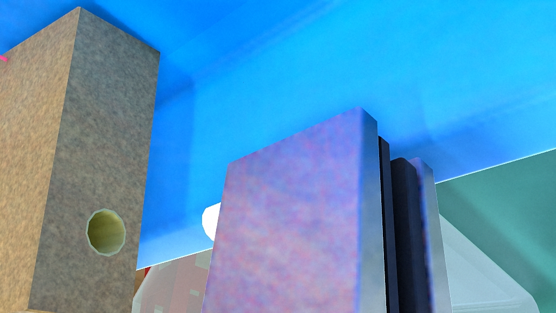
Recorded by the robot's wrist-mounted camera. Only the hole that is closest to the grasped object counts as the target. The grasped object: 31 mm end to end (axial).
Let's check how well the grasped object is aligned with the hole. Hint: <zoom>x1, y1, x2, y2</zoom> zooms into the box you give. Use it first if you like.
<zoom>60, 63, 310, 313</zoom>
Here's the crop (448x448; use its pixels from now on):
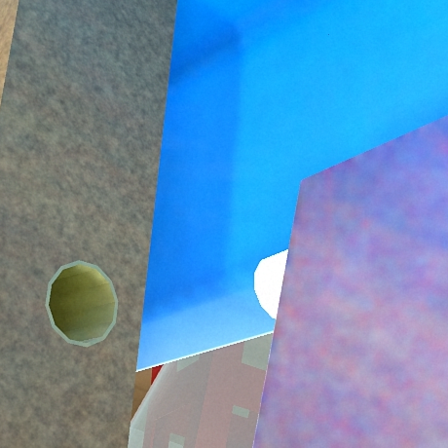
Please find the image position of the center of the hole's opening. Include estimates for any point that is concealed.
[82, 303]
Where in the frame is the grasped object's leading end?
[278, 288]
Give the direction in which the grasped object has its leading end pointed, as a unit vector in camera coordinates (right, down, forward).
[-0.76, 0.32, 0.56]
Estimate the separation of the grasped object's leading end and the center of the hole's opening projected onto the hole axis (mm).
23
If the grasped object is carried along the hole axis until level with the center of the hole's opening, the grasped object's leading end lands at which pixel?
[122, 322]
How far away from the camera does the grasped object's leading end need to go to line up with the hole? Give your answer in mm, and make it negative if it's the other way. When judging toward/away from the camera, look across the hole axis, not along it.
-4
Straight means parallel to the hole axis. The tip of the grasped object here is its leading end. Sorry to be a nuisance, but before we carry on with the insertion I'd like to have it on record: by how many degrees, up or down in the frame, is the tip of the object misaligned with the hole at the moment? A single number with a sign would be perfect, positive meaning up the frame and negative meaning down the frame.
-6°
